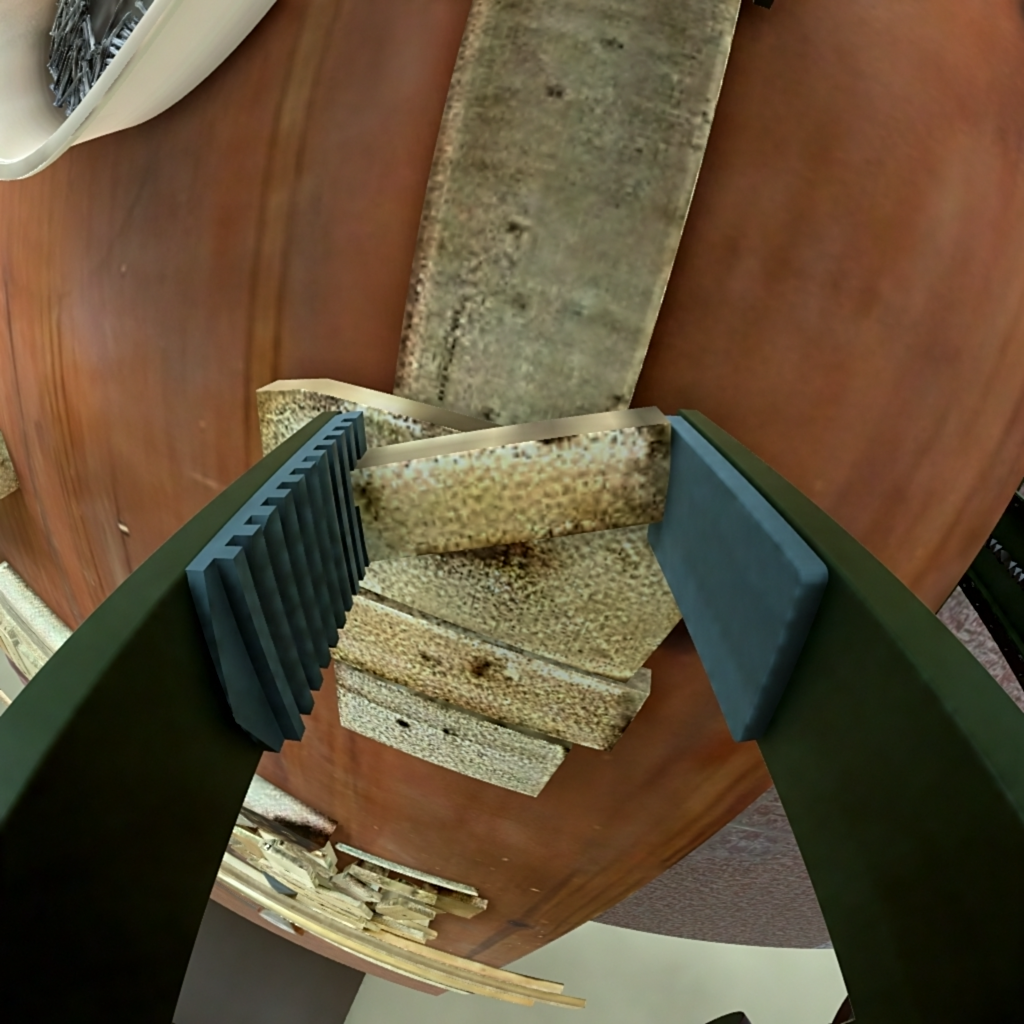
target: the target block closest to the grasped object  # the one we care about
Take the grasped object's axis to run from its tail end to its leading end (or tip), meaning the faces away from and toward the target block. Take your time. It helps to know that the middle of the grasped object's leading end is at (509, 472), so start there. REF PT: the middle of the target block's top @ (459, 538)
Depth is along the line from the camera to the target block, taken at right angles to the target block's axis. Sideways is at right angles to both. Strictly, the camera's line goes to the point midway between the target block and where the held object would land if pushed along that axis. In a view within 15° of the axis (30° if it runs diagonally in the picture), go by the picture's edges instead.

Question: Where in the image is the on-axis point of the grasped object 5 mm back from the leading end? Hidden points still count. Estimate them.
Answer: (510, 485)

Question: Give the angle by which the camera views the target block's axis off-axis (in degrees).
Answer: 37

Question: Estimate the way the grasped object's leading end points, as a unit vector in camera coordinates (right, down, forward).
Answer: [-0.01, -0.47, 0.88]

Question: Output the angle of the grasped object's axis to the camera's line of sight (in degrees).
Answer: 24

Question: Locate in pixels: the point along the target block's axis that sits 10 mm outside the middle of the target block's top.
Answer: (442, 564)

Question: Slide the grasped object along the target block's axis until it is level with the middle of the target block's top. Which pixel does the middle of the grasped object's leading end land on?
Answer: (524, 449)

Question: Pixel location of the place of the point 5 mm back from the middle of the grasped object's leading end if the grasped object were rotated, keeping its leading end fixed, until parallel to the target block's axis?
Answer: (501, 485)

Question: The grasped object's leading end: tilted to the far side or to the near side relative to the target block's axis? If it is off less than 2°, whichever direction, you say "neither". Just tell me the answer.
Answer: far side

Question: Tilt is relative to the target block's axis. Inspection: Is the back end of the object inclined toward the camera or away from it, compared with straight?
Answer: The back end is inclined 8° toward the camera.

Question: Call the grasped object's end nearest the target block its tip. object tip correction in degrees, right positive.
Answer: 13

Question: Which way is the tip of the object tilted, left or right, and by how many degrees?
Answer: Left, 13 degrees

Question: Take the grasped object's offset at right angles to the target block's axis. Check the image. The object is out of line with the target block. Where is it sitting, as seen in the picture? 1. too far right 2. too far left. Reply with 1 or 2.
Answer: 1

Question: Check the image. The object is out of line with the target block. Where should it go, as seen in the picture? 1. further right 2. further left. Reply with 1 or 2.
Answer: 2

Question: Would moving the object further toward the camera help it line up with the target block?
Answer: No

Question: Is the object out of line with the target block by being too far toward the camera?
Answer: Yes
